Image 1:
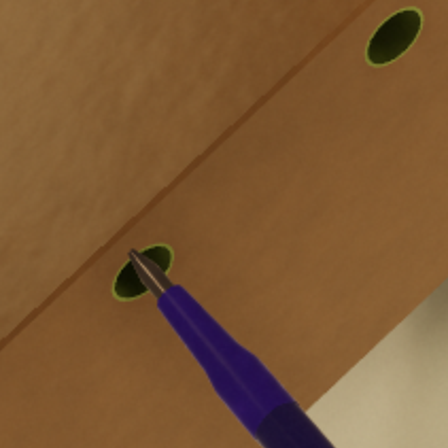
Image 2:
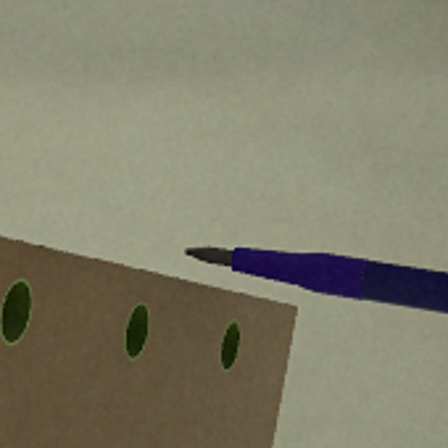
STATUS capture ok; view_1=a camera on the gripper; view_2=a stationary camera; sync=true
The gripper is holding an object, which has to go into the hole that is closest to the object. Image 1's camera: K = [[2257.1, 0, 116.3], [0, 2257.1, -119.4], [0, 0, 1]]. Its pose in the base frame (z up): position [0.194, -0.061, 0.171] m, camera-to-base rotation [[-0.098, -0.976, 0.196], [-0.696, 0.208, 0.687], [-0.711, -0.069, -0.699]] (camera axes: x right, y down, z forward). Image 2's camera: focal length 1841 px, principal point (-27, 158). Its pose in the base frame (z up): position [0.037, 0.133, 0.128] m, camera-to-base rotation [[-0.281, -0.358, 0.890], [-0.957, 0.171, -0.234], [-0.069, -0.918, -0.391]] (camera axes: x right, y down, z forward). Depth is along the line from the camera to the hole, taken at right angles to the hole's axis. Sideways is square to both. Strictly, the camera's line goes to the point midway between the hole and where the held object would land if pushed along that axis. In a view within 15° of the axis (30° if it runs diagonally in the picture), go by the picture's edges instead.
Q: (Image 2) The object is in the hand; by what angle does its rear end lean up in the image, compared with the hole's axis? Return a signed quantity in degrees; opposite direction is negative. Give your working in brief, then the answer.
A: Leading end at (186, 251)
20 mm back along its center line: (371, 281)
If it were straight, that would be at (370, 283)
The difference has a component of 3.0 px up in the image
At about 10.0 px/mm, that's 3.0 / 10.0 = 0.3 mm
Its rear end leans asin(0.3 / 20) = 1° that way, so its leading end points down in the image
Final answer: +1
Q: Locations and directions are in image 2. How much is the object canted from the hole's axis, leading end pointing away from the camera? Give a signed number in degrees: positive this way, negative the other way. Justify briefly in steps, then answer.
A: Leading end at (186, 251)
20 mm back along its center line: (371, 281)
If it were straight, that would be at (370, 283)
The difference has a component of 0.4 px away from the camera
At about 2.83 px/mm, that's 0.4 / 2.83 = 0.1 mm
Its rear end leans asin(0.1 / 20) = 0° that way
Final answer: 0
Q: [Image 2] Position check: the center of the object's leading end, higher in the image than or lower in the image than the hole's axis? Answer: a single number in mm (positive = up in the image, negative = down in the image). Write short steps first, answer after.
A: Leading end at (186, 251), hole at (137, 331)
Gap along the axis ≈ 3.4 mm
Pushed straight in, it lands at (157, 246)
Its miss has a component of 87.2 px up in the image
Scale that way ≈ 9.48 px/mm
Offset = 87.2 / 9.48 = 9.2 mm
Final answer: +9.2
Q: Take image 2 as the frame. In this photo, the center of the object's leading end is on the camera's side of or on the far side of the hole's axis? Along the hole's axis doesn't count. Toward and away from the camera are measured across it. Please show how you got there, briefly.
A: Image 2: leading end at (186, 251), hole at (137, 331)
Image 1: leading end at (131, 252), hole at (143, 272)
Let g be the gap along the axis, d the offset away from image 2's camera, and s the offset downward in image 2
s ≈ -9.2 mm
In image 2 it looks 3.4 mm out along the axis: 0.92 g + 0.39 d + 0.01 s = 3.4
In image 1 it looks 0.3 mm across the axis (right is positive): 1.0 d + 0.08 s = 0.3
Solving: g = 3.4 mm, d = 1.0 mm
Final answer: far side
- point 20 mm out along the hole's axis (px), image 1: (286, 442)
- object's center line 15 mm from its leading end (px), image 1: (241, 381)
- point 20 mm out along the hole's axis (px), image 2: (319, 367)
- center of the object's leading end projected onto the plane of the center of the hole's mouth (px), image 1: (108, 224)
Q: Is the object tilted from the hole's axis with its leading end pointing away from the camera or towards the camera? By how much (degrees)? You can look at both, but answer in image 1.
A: 1° away
